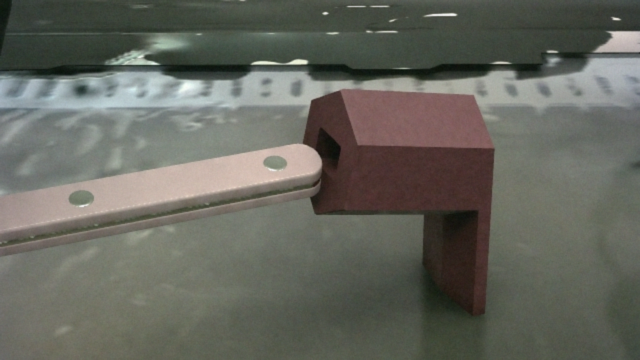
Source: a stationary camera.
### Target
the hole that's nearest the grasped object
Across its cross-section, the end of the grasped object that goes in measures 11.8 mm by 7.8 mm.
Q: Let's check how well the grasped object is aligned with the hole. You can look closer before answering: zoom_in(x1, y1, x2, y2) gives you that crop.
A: zoom_in(200, 80, 380, 260)
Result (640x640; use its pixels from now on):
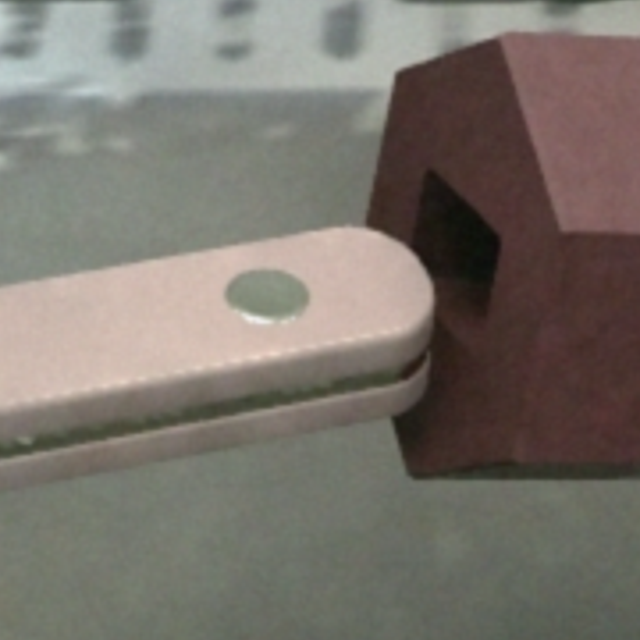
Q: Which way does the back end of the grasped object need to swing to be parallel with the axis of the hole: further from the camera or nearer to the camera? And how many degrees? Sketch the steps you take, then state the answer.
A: If it were straight, the grasped object would be seen about 65° from end-on
It's seen about 71° from end-on
Its back end leans 71 - 65 = 6° further from the camera, so its leading end points nearer to the camera
Answer: Nearer, 6 degrees
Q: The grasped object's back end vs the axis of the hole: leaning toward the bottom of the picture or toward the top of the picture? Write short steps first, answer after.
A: Leading end at [424, 310]
20 mm back along its center line: [139, 362]
If it were straight, that would be at [144, 306]
The difference has a component of 56.3 px toward the bottom of the picture
At about 15.42 px/mm, that's 56.3 / 15.42 = 3.7 mm
Its back end leans asin(3.7 / 20) = 11° that way, so its leading end points toward the top of the picture
Answer: Down
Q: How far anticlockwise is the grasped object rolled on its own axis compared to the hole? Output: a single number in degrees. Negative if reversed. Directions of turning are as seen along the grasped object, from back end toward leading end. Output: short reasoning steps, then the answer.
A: Across its leading end, its midline runs from [419, 354] to [429, 266]
Matched to the hole, that would run from [424, 362] to [424, 258]
So it's rolled about 15° clockwise
Answer: -15
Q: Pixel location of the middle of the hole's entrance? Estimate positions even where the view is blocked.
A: [452, 260]
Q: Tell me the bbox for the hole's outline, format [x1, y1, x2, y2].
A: [403, 162, 503, 360]
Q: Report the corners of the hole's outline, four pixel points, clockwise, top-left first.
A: [427, 162], [503, 237], [477, 360], [403, 281]
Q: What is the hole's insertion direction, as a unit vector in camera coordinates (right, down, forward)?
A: [0.90, 0.01, 0.43]
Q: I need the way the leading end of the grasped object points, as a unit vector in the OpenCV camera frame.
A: [0.93, -0.17, 0.33]
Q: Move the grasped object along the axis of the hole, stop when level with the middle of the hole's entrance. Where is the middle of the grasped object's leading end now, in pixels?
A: [441, 311]
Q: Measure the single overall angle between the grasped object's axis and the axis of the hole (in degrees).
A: 12 degrees
